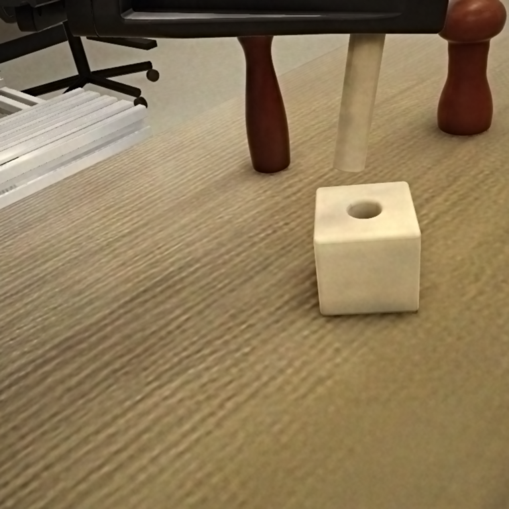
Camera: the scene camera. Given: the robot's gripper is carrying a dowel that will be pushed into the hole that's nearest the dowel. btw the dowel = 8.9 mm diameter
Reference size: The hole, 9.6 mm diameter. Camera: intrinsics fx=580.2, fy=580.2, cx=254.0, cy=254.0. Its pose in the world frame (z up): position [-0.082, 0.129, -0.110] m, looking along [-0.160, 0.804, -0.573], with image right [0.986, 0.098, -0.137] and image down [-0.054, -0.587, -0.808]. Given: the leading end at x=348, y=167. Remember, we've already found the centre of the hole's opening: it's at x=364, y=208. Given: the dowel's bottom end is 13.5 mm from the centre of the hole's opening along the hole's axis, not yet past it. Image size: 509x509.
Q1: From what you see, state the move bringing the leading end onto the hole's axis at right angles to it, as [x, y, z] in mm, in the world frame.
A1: [4.1, -0.1, 0.0]

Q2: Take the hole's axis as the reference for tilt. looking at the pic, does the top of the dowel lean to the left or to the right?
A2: right

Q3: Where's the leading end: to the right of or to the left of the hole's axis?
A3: Left

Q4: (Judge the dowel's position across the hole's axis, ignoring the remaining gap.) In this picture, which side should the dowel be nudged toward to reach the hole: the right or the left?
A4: It should be nudged toward the right.

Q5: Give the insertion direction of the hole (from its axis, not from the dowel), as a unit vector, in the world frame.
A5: [0.00, 0.00, -1.00]

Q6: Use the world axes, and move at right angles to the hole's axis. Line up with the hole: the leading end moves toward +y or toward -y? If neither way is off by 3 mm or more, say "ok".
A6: ok

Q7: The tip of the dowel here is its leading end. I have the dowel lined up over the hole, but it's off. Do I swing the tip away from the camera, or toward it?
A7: Away from the camera.

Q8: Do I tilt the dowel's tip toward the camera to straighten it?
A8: No.

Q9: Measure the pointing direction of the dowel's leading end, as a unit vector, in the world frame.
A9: [-0.19, -0.16, -0.97]

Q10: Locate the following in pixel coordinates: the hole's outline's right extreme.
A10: x=382, y=207

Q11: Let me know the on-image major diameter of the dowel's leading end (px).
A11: 32 px

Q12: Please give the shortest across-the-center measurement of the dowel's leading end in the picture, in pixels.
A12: 10 px

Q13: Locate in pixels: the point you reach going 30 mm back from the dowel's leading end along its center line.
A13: x=364, y=56

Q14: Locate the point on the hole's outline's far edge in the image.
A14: x=363, y=199

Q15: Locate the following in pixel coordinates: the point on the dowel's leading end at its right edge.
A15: x=364, y=169

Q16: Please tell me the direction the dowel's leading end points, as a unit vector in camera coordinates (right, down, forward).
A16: [-0.07, 0.89, 0.46]

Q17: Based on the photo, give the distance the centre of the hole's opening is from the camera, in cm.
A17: 17.4 cm

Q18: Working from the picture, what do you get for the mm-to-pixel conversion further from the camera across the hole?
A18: 1.8

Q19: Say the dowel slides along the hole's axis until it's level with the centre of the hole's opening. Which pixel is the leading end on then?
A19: x=350, y=208

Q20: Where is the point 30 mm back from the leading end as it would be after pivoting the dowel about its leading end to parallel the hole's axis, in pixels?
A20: x=342, y=61
